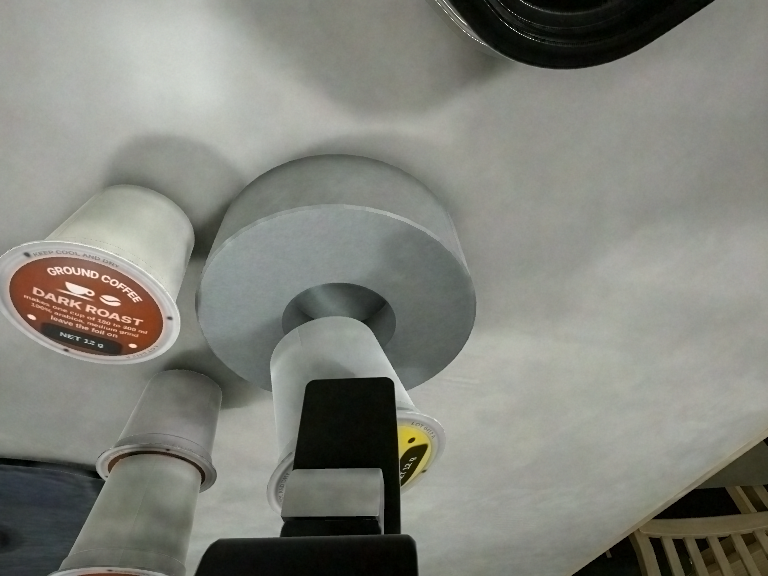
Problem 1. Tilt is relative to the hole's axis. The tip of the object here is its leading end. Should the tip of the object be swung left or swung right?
It should be swung right.
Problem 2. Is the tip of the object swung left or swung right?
It's swung left.
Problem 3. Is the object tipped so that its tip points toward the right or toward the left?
Its tip points toward the left.
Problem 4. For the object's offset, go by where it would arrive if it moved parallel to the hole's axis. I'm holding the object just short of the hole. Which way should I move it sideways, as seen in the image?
Right.
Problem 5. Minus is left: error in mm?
-4.9 mm
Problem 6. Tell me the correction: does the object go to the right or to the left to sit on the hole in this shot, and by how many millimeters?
To the right, 4.9 millimeters
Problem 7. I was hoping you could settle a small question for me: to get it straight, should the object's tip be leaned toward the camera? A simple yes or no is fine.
Yes
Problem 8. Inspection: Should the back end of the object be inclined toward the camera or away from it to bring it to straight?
The back end should be inclined 2.9° away from the camera.
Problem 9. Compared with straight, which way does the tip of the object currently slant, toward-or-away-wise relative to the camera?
Away from the camera
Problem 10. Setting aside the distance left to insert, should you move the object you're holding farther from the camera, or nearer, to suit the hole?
Nearer
